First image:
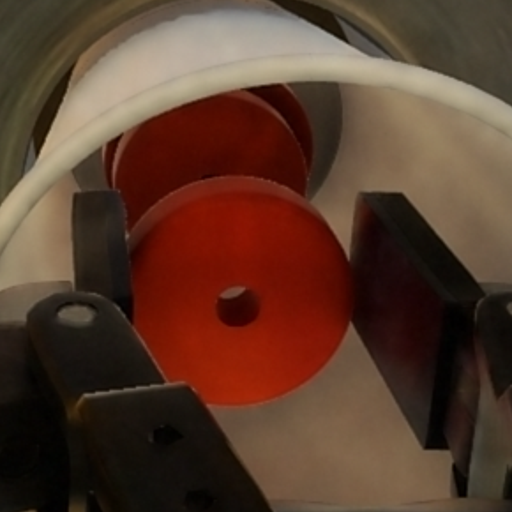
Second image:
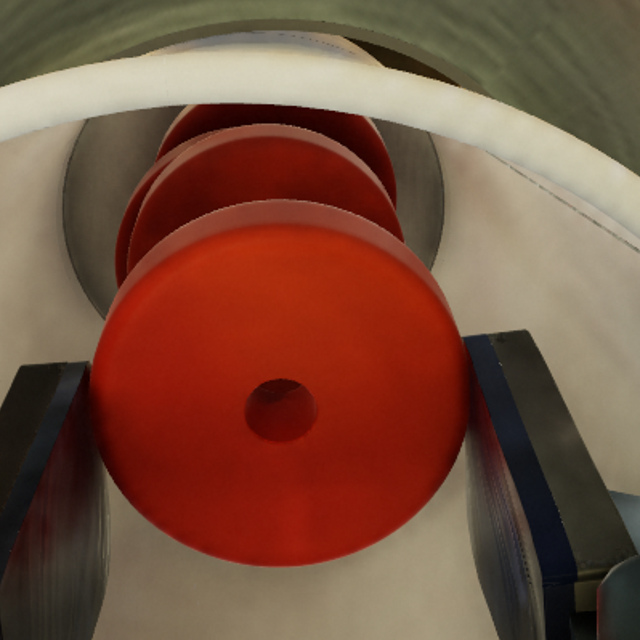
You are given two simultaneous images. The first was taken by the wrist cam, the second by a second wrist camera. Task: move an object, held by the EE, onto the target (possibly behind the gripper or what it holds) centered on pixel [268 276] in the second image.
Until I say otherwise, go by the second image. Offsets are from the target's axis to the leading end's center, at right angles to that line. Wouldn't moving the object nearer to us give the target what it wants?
No
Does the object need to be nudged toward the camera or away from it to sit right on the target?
Away from it
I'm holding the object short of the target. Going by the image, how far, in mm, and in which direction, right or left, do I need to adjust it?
1.1 mm, left
